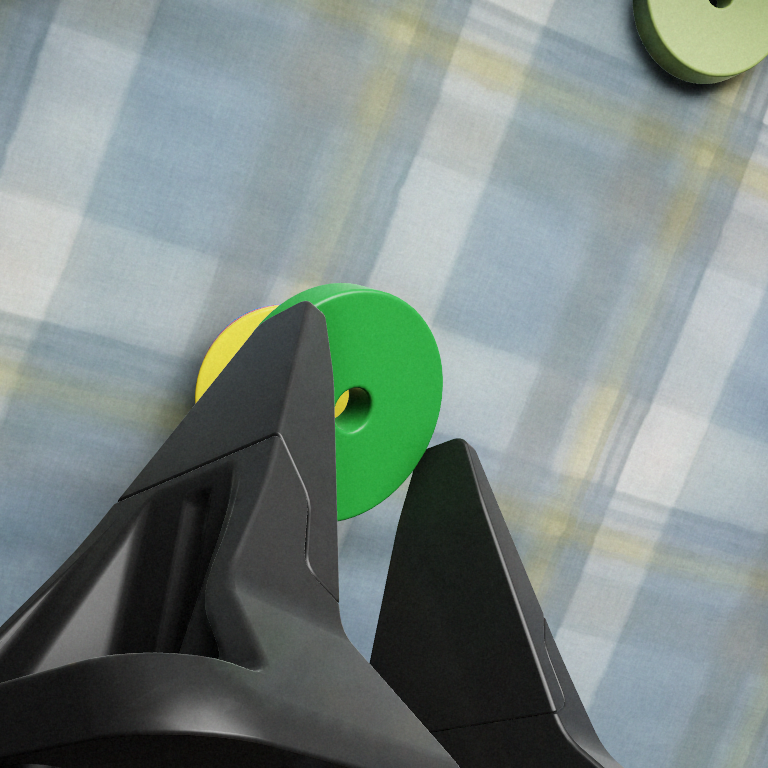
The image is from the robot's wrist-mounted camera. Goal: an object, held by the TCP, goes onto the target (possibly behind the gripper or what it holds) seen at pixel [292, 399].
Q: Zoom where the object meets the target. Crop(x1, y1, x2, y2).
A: crop(160, 170, 550, 560)
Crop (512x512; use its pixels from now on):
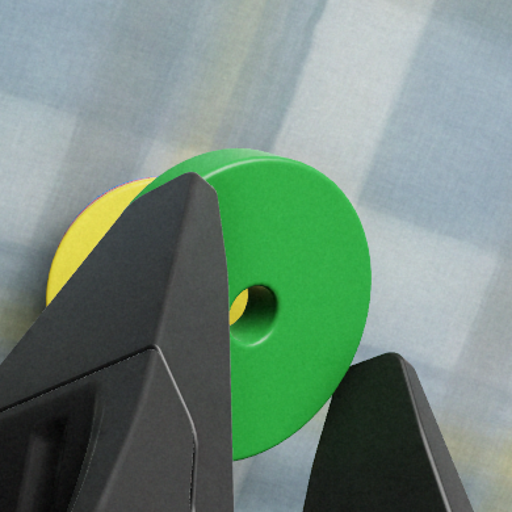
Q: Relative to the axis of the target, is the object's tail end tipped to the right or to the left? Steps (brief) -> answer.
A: Leading end at (222, 299)
10 mm back along its center line: (264, 320)
If it were straight, that would be at (232, 309)
The difference has a component of 33.4 px to the right
At about 7.51 px/mm, that's 33.4 / 7.51 = 4.4 mm
Its tail end leans asin(4.4 / 10) = 26° that way, so its leading end points to the left
Answer: right
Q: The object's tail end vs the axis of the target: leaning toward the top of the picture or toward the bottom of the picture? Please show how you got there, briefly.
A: Leading end at (222, 299)
10 mm back along its center line: (264, 320)
If it were straight, that would be at (232, 309)
The difference has a component of 12.8 px toward the bottom of the picture
At about 7.51 px/mm, that's 12.8 / 7.51 = 1.7 mm
Its tail end leans asin(1.7 / 10) = 10° that way, so its leading end points toward the top of the picture
Answer: down
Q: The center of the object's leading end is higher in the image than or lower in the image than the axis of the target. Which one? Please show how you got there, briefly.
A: Leading end at (222, 299), target at (173, 301)
Gap along the axis ≈ 32.8 mm
Pushed straight on, it lands at (198, 274)
Its miss has a component of 26.4 px toward the top of the picture
Scale that way ≈ 5.72 px/mm
Offset = 26.4 / 5.72 = 4.6 mm
Answer: higher
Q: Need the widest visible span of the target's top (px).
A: 251
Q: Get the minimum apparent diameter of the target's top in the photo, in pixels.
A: 243
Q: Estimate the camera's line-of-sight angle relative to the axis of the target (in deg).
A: 9
